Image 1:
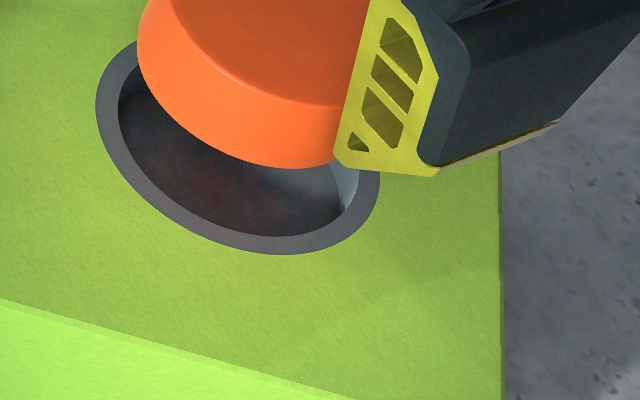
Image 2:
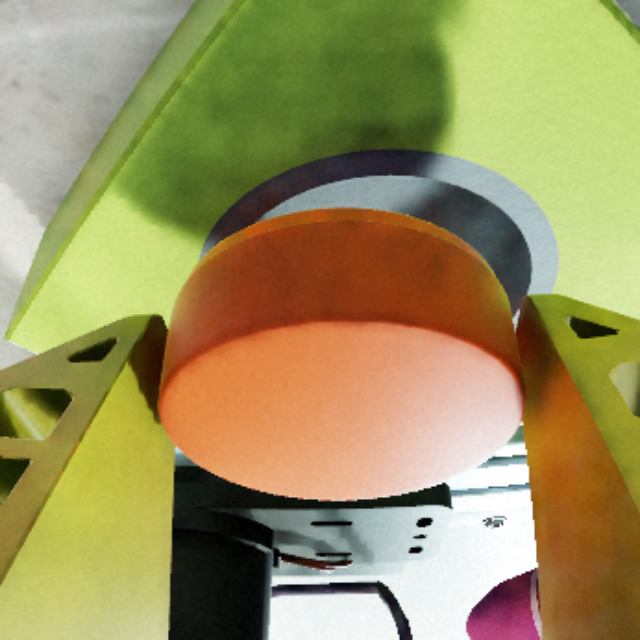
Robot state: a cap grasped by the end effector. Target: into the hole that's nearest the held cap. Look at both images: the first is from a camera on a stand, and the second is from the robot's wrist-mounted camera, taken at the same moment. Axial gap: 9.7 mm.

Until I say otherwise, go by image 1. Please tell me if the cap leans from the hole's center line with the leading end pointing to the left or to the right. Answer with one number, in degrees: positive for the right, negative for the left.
-0.2

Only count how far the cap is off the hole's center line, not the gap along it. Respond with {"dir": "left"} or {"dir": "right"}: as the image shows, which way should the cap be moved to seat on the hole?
{"dir": "right"}

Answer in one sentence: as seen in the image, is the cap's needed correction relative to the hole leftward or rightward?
Its needed correction is rightward.

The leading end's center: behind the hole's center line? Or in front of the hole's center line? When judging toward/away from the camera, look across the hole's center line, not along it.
behind

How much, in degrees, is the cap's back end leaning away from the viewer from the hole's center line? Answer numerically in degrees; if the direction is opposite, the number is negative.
1.1

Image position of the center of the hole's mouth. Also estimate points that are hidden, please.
(240, 137)

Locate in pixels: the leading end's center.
(253, 77)

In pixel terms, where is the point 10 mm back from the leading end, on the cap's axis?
(271, 42)

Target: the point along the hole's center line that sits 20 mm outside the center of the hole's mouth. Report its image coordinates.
(274, 70)

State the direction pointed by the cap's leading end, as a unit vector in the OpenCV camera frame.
[-0.37, 0.65, 0.66]

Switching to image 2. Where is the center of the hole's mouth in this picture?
(379, 294)

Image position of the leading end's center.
(340, 328)

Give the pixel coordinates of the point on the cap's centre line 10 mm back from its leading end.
(341, 382)

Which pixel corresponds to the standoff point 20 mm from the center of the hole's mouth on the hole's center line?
(387, 397)

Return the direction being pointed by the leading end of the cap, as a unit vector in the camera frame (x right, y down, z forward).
[0.02, -0.67, 0.74]

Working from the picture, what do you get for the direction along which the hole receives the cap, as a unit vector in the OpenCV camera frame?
[0.01, -0.68, 0.73]

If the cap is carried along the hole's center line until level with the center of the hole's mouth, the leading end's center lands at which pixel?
(339, 280)

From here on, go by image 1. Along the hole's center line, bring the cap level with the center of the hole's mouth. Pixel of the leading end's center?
(237, 109)

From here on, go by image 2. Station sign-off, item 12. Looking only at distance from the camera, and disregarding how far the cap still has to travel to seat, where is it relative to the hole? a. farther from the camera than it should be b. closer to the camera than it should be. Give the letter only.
b

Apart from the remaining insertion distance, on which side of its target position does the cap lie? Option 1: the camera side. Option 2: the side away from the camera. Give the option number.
1
